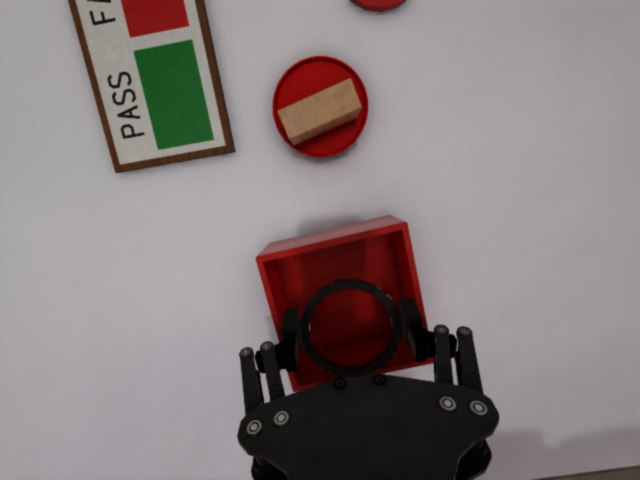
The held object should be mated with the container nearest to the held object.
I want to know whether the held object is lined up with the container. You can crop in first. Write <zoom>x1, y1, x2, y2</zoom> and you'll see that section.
<zoom>250, 140, 560, 450</zoom>
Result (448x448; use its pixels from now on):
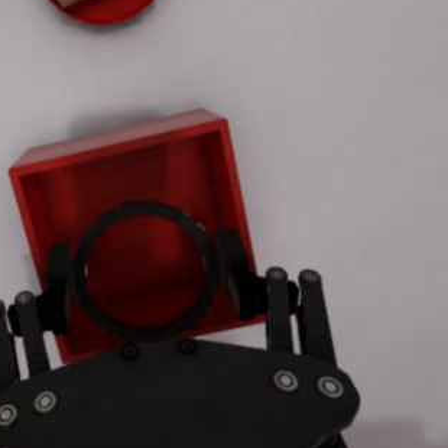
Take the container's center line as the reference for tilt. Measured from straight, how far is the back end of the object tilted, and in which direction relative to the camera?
5°, toward the camera
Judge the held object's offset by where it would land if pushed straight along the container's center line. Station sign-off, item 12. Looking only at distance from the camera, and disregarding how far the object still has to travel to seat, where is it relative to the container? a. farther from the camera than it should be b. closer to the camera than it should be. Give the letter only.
a
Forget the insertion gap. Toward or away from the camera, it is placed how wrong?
Too far away from the camera
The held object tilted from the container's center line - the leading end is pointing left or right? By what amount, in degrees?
0 degrees
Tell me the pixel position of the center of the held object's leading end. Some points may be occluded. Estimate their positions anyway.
[145, 269]
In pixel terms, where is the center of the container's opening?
[140, 248]
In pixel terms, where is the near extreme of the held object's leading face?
[133, 200]
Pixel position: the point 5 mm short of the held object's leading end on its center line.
[145, 274]
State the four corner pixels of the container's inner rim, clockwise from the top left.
[17, 175], [220, 128], [257, 317], [67, 357]
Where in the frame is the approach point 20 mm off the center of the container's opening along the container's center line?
[144, 269]
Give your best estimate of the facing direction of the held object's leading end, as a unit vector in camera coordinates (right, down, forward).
[0.04, -0.10, 0.99]
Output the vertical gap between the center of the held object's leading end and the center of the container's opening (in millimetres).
10.7
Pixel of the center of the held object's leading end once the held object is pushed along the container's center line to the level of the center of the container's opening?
[143, 258]
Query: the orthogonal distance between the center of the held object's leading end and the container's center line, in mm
4.5
